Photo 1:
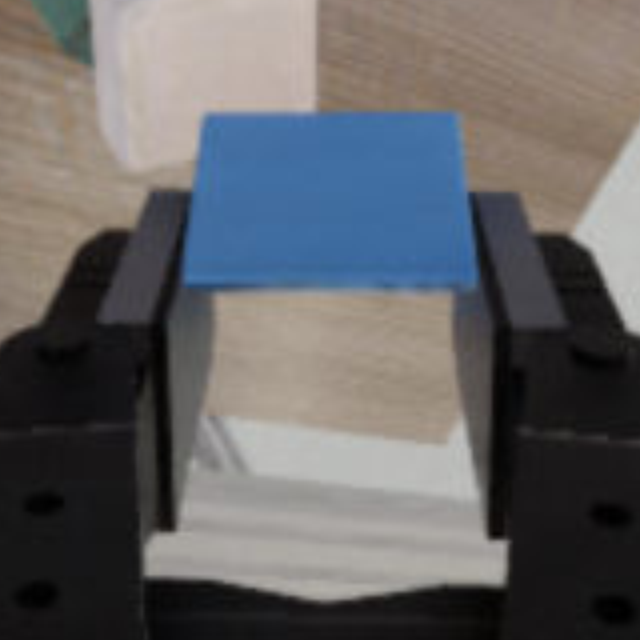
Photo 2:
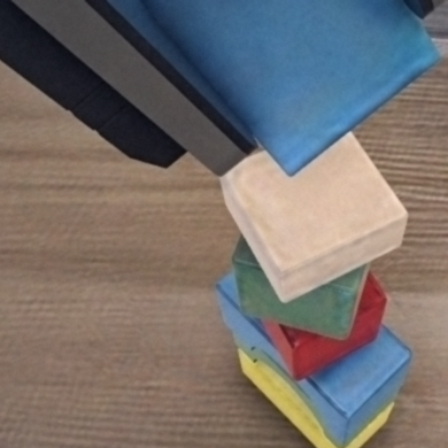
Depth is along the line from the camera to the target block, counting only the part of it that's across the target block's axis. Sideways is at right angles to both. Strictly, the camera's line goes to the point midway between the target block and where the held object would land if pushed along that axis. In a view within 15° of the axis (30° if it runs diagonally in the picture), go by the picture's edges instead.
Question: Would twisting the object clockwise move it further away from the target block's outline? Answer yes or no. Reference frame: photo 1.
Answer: No

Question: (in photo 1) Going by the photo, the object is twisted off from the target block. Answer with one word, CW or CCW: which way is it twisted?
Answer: CCW

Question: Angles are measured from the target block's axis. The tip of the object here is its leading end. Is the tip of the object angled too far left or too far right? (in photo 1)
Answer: Too far right

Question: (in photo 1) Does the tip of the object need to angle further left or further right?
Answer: Further left

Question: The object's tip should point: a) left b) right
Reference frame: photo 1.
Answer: a
